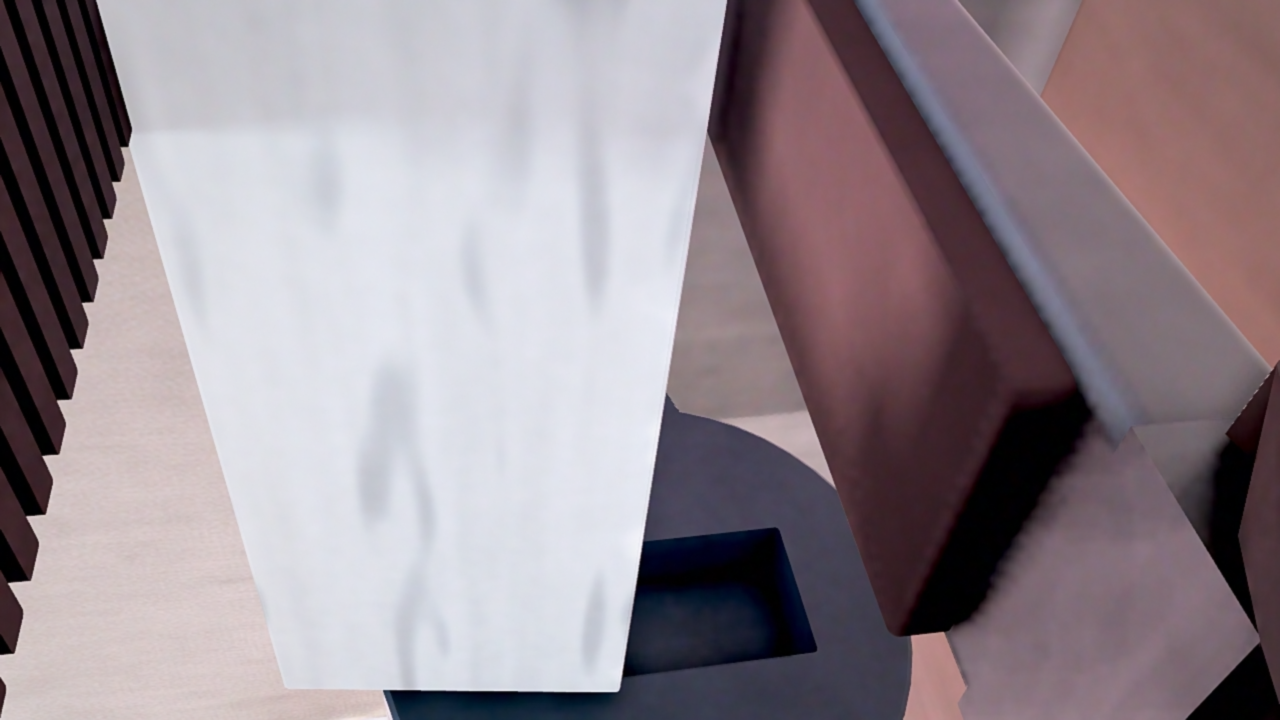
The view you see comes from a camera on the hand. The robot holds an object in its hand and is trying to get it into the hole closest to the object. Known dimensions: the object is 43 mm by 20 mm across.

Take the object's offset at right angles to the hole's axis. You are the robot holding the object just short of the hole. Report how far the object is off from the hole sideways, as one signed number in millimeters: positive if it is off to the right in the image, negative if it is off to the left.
-25.6 mm

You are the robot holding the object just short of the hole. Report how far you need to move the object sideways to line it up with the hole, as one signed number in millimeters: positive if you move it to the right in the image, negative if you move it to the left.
+25.6 mm

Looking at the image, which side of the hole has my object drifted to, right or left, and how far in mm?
Left, 25.6 mm

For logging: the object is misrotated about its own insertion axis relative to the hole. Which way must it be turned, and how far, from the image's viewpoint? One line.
counterclockwise 8.5 degrees

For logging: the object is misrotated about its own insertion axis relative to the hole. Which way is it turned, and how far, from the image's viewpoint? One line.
clockwise 8.5 degrees

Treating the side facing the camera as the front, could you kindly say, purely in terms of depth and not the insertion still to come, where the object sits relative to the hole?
In front of it

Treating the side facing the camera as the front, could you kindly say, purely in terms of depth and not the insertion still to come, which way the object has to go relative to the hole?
Toward the back
